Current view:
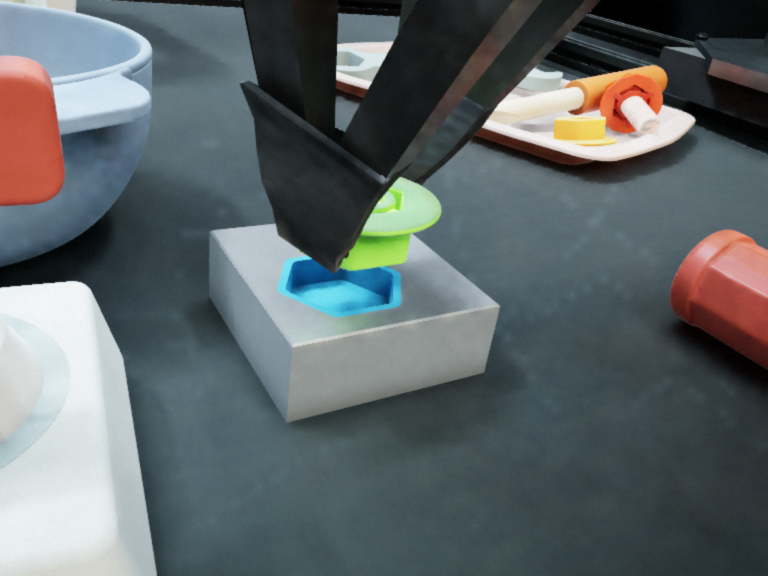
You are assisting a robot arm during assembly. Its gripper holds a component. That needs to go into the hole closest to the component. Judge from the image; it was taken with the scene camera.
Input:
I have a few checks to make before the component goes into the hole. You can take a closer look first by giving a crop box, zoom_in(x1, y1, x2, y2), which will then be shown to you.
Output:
zoom_in(200, 170, 430, 400)
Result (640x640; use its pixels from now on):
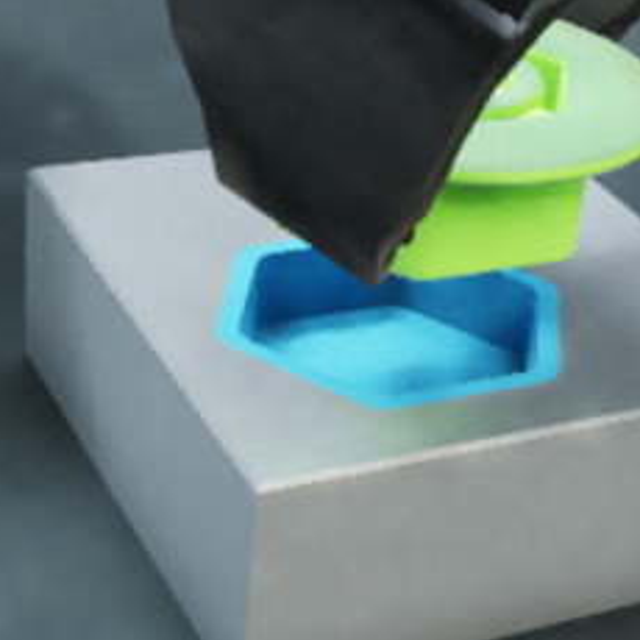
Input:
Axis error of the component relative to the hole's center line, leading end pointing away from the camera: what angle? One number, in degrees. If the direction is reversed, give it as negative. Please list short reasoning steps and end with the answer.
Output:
Leading end at [425, 207]
10 mm back along its center line: [438, 92]
If it were straight, that would be at [438, 93]
The difference has a component of 0.6 px away from the camera
At about 4.86 px/mm, that's 0.6 / 4.86 = 0.1 mm
Its upper end leans asin(0.1 / 10) = 1° that way, so its leading end points towards the camera
Answer: -1
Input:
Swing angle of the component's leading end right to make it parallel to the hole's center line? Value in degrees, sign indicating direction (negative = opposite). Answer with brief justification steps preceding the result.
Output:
Leading end at [425, 207]
10 mm back along its center line: [438, 92]
If it were straight, that would be at [438, 93]
The difference has a component of 0.8 px left
At about 12.73 px/mm, that's 0.8 / 12.73 = 0.1 mm
Its upper end leans asin(0.1 / 10) = 1° that way, so its leading end points right
Answer: -1
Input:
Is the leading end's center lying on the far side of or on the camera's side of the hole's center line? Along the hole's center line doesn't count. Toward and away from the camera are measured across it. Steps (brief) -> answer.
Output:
Leading end at [425, 207], hole at [393, 310]
Gap along the axis ≈ 11.4 mm
Pushed straight in, it lands at [411, 328]
Its miss has a component of 16.3 px towards the camera
Scale that way ≈ 5.75 px/mm
Offset = 16.3 / 5.75 = 2.8 mm
Answer: Camera's side
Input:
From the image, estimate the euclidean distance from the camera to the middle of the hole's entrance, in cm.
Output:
16.4 cm
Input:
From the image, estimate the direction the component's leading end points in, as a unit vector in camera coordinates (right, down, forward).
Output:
[-0.12, 0.87, 0.47]
